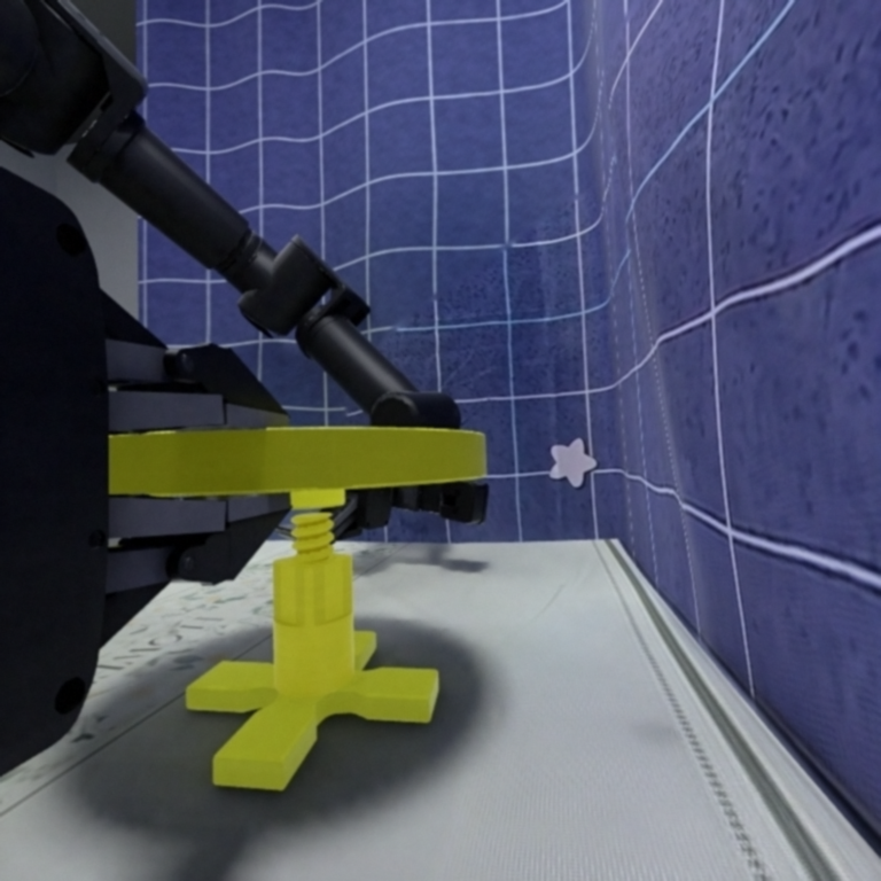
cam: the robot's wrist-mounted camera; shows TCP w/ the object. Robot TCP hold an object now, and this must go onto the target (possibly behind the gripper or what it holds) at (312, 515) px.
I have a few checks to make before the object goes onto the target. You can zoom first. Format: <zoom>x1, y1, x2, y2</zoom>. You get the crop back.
<zoom>220, 420, 360, 560</zoom>
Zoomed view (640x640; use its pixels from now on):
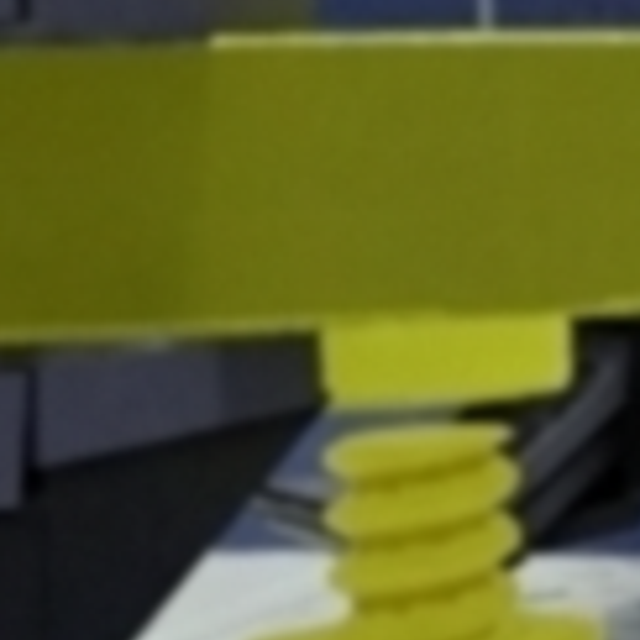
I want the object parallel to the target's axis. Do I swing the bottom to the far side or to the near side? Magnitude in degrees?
Far side, 1°
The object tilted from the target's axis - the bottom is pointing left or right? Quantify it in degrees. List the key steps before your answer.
Bottom at (388, 392)
30 mm back along its center line: (383, 135)
If it were straight, that would be at (384, 135)
The difference has a component of 0.5 px left
At about 8.93 px/mm, that's 0.5 / 8.93 = 0.1 mm
Its back end leans asin(0.1 / 30) = 0° that way
Final answer: 0°
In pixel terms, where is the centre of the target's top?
(421, 436)
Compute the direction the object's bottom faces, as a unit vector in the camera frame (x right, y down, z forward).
[0.03, 1.00, -0.05]
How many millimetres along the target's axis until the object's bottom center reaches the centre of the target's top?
5.5 mm
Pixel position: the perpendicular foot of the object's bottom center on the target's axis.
(420, 389)
